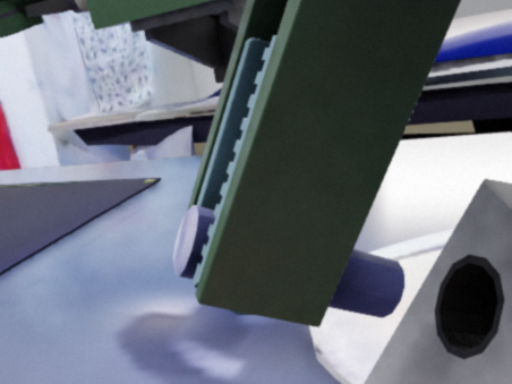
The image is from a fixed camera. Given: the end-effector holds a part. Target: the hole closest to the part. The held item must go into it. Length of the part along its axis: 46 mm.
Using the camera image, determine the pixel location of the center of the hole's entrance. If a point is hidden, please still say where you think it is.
(466, 306)

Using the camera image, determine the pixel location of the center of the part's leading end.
(390, 289)

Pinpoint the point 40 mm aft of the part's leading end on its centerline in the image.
(211, 249)

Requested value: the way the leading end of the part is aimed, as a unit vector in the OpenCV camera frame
[0.96, 0.22, 0.16]

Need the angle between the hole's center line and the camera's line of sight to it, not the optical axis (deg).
54°

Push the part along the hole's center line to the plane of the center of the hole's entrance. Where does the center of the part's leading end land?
(453, 298)

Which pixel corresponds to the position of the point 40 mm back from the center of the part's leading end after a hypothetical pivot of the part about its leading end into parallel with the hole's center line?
(206, 263)

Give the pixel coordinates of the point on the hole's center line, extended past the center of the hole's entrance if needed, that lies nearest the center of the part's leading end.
(401, 297)

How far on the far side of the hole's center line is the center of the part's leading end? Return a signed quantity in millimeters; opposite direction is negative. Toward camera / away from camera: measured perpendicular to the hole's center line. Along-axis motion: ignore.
4

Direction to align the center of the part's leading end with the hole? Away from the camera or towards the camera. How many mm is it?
Towards, 4 mm

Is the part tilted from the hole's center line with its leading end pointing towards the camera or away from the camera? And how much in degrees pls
Away, 3°

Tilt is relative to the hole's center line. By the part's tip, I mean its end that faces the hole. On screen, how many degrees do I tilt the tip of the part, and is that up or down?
4°, up
